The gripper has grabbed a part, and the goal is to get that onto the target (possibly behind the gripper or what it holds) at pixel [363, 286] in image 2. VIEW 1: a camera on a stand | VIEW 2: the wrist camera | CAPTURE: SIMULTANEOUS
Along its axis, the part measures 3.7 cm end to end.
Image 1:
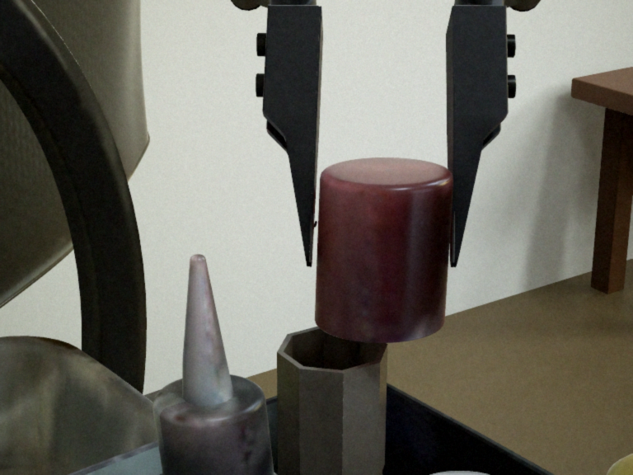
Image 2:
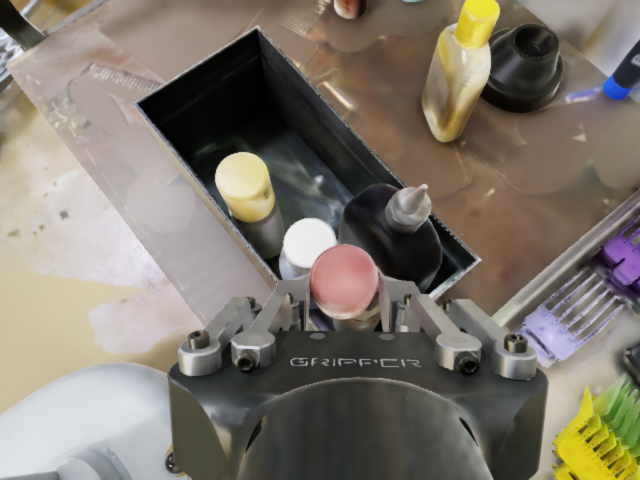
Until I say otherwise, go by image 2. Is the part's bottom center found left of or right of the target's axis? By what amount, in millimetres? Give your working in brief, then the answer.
Bottom at (343, 288), target at (363, 286)
Gap along the axis ≈ 6.0 mm
Pushed straight on, it lands at (342, 291)
Its miss has a component of 21.2 px left
Scale that way ≈ 1.9 px/mm
Offset = 21.2 / 1.9 = 11.2 mm
=> Left, 11.2 mm

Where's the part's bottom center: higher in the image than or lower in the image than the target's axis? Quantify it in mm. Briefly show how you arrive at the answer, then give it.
Bottom at (343, 288), target at (363, 286)
Gap along the axis ≈ 6.0 mm
Pushed straight on, it lands at (342, 291)
Its miss has a component of 4.8 px down in the image
Scale that way ≈ 1.86 px/mm
Offset = 4.8 / 1.86 = 2.6 mm
=> Lower, 2.6 mm

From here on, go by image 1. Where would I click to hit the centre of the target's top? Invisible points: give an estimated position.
(332, 348)

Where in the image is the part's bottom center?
(379, 321)

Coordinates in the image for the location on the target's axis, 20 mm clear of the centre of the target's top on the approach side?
(333, 270)

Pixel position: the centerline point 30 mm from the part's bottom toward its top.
(382, 198)

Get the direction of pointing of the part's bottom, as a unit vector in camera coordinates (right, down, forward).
[-0.01, 0.96, 0.27]

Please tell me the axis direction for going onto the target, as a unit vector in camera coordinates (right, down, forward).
[0.00, 0.93, 0.36]

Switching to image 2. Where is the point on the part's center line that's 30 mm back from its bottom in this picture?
(345, 279)

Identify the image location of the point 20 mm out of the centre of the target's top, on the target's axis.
(366, 277)

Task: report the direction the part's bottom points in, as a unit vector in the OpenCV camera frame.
[0.02, 0.23, 0.97]

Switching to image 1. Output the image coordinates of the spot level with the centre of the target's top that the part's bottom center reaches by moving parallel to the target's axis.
(379, 344)

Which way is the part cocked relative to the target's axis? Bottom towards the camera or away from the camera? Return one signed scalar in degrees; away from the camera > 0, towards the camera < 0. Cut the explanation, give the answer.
-5

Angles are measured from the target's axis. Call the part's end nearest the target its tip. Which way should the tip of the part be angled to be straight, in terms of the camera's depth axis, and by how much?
Away from the camera, 5°
